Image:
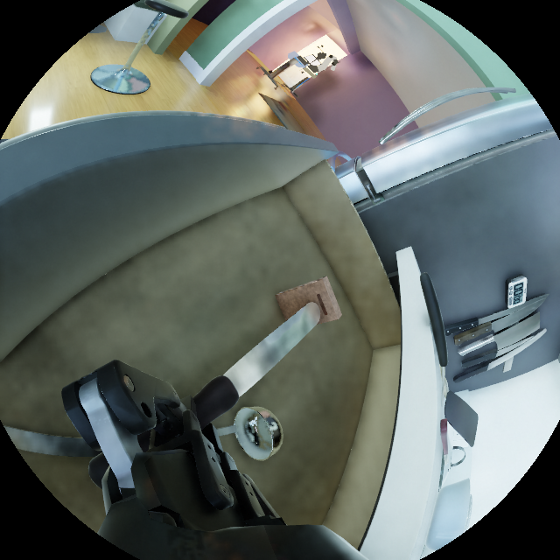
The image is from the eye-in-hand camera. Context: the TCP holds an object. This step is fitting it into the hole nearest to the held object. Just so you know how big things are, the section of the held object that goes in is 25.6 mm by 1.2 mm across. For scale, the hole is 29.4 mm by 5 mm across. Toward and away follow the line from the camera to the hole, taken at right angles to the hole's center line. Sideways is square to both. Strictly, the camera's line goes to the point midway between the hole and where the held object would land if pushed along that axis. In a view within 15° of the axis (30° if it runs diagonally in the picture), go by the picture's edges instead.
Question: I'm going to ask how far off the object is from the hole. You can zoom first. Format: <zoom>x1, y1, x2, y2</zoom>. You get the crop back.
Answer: <zoom>250, 280, 350, 380</zoom>
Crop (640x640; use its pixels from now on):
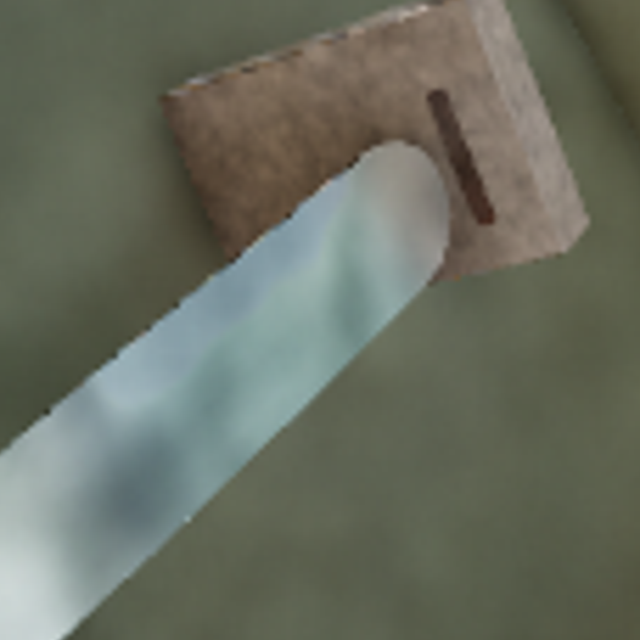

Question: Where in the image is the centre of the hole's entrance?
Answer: (460, 158)

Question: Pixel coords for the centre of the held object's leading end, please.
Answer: (439, 178)

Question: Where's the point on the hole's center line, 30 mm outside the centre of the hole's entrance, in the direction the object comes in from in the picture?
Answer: (396, 218)

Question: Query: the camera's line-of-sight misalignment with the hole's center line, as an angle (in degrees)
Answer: 31.2

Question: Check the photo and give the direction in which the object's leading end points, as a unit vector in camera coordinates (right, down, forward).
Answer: [0.59, -0.33, 0.74]

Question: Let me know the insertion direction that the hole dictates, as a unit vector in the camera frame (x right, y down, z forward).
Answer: [0.54, -0.26, 0.80]

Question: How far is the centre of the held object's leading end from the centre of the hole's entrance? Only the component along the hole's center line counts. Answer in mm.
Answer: 1 mm

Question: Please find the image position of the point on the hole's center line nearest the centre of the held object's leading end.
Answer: (458, 160)

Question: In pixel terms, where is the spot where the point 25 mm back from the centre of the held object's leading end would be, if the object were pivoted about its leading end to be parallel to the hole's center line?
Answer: (385, 228)

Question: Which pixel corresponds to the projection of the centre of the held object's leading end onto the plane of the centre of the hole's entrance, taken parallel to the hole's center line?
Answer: (442, 176)

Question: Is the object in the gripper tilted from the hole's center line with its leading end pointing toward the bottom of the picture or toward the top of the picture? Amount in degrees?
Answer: 0.3° up

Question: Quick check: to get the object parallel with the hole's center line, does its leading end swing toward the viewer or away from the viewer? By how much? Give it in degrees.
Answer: 5.9° away

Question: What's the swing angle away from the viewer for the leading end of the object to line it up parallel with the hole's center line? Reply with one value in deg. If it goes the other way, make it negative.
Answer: +5.9

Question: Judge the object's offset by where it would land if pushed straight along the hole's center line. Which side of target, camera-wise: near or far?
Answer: Far.

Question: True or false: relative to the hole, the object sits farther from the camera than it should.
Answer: True
